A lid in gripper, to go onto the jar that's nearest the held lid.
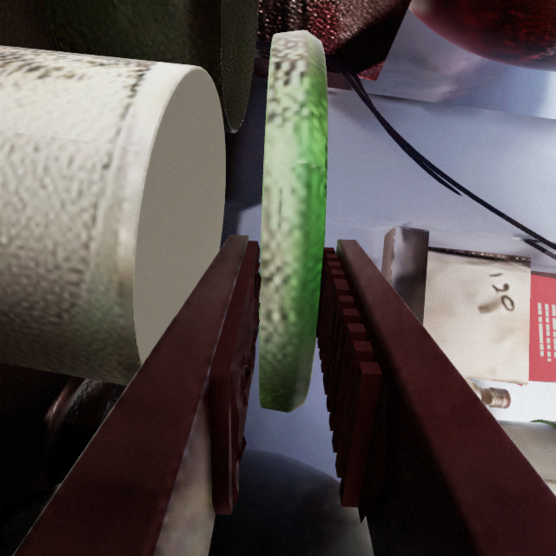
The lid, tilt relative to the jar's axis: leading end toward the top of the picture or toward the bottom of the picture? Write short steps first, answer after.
Leading end at (268,232)
10 mm back along its center line: (296,233)
If it were straight, that would be at (296,236)
The difference has a component of 2.9 px toward the top of the picture
At about 2.81 px/mm, that's 2.9 / 2.81 = 1.0 mm
Its back end leans asin(1.0 / 10) = 6° that way, so its leading end points toward the bottom of the picture
Final answer: Down

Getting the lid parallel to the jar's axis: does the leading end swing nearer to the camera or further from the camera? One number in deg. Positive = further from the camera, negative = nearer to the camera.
+1

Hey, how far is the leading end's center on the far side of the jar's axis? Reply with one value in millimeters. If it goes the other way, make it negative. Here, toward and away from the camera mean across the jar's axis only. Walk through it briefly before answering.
Leading end at (268,232), jar at (195,236)
Gap along the axis ≈ 27.0 mm
Pushed straight on, it lands at (194,221)
Its miss has a component of 3.3 px nearer to the camera
Scale that way ≈ 0.67 px/mm
Offset = 3.3 / 0.67 = 4.9 mm
Final answer: -4.9

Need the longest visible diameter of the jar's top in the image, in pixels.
327

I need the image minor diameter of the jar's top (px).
86

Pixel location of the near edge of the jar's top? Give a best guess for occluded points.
(135,233)

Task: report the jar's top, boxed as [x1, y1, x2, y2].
[132, 66, 226, 392]

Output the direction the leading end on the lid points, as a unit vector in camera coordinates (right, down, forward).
[-1.00, -0.04, 0.00]

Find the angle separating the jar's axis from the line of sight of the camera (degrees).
76
